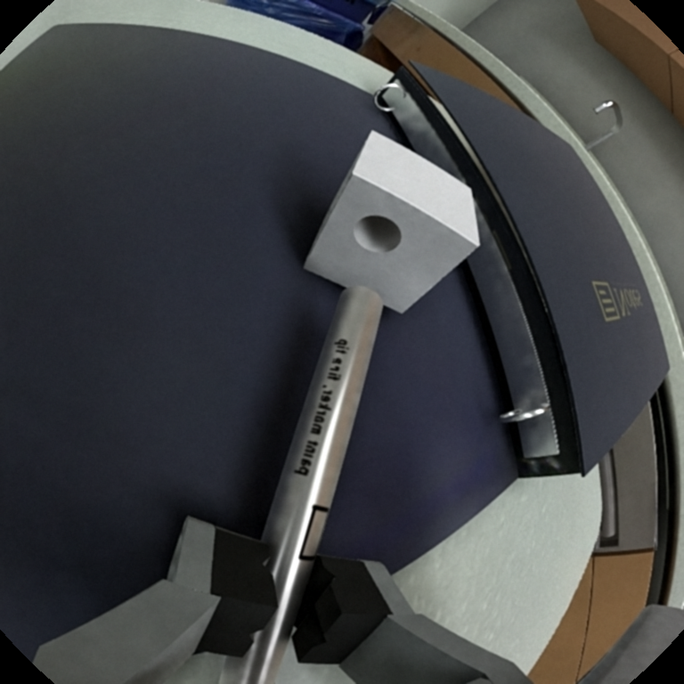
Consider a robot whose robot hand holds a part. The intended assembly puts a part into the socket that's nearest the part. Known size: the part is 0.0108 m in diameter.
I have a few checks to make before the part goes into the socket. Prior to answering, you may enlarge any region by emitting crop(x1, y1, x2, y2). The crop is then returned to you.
crop(260, 150, 520, 410)
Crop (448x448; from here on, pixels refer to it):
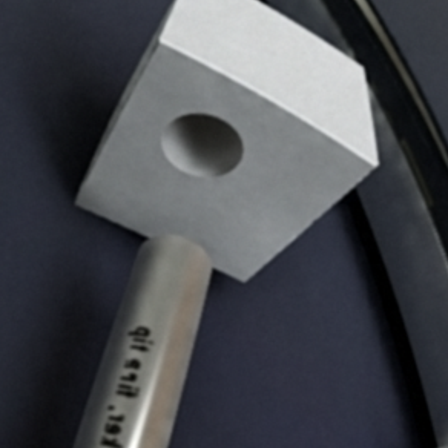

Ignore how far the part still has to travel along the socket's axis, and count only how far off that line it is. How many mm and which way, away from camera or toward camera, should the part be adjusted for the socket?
7.5 mm toward the camera.

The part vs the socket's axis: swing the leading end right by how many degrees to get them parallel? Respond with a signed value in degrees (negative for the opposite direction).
-2

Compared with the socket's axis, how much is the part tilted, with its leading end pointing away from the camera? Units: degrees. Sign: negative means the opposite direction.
0

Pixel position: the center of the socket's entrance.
(202, 146)

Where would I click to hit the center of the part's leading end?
(176, 255)

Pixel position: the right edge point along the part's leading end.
(212, 265)

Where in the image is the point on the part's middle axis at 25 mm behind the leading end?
(130, 413)

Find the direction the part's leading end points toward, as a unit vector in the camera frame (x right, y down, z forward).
[0.26, -0.84, 0.48]

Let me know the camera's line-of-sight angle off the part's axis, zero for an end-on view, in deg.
52 degrees

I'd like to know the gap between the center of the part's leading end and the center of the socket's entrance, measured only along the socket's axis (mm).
16.2 mm

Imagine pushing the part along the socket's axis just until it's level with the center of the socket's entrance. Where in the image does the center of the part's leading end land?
(194, 180)
